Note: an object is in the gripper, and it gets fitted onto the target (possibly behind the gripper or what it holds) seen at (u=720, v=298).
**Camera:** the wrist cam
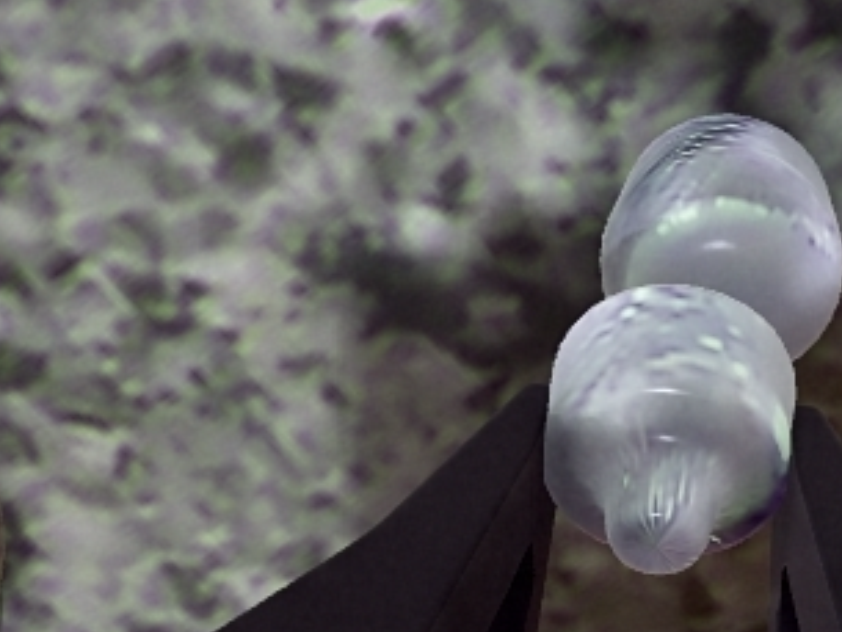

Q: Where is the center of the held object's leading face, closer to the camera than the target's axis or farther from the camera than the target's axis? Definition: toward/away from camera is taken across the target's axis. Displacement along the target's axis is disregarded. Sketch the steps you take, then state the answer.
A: Leading end at [675, 375], target at [720, 298]
Gap along the axis ≈ 23.2 mm
Pushed straight on, it lands at [688, 280]
Its miss has a component of 14.6 px closer to the camera
Scale that way ≈ 8.1 px/mm
Offset = 14.6 / 8.1 = 1.8 mm
Final answer: Closer

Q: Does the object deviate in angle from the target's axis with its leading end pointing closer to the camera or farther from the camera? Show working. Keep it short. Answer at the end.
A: Leading end at [675, 375]
20 mm back along its center line: [657, 537]
If it were straight, that would be at [659, 492]
The difference has a component of 48.4 px farther from the camera
At about 10.67 px/mm, that's 48.4 / 10.67 = 4.5 mm
Its back end leans asin(4.5 / 20) = 13° that way, so its leading end points closer to the camera
Final answer: Closer
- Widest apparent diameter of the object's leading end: 239 px
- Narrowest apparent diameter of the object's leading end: 183 px
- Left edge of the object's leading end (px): [555, 364]
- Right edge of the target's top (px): [795, 305]
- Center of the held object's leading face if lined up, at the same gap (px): [713, 396]
